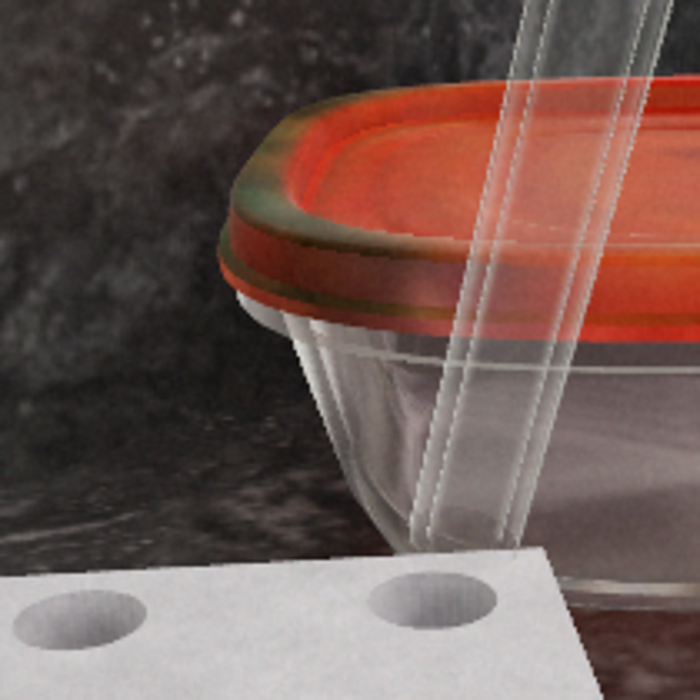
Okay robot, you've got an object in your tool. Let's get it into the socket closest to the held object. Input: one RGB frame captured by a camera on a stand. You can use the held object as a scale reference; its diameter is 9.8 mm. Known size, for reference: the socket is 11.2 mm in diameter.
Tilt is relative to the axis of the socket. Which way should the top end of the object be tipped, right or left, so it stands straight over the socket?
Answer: It should be tipped left.
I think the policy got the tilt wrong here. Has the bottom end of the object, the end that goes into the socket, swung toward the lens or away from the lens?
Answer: away
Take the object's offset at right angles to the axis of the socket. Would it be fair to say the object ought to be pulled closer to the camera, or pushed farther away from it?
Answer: pulled
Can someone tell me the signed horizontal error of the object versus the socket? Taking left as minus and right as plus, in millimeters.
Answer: +2.8 mm
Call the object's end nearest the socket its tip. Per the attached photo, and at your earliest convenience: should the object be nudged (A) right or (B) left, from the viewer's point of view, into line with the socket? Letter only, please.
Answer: B
